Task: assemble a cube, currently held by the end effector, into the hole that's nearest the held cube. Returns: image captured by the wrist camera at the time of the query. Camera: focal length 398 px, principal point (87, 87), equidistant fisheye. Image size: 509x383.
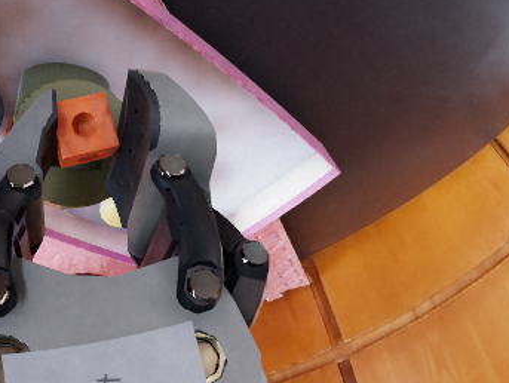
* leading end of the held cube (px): (80, 138)
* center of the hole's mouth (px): (75, 141)
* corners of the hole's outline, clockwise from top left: (50, 112), (103, 117), (101, 170), (46, 166)
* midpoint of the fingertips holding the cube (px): (84, 98)
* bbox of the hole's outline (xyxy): [46, 112, 103, 170]
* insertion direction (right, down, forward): [-0.20, 0.31, 0.93]
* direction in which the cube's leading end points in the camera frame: [-0.10, 0.35, 0.93]
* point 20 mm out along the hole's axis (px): (84, 131)
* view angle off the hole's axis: 14°
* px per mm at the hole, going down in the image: 2.3
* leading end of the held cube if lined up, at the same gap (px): (84, 132)
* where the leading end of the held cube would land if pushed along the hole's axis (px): (72, 146)
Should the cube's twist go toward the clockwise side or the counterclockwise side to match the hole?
clockwise
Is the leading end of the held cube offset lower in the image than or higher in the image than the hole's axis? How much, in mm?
lower, 2.2 mm
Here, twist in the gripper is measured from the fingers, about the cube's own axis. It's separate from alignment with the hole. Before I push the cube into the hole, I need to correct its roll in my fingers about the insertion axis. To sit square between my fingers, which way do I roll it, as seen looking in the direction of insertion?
Clockwise
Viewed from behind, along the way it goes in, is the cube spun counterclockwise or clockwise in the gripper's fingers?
counterclockwise
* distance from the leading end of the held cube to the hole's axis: 2.7 mm
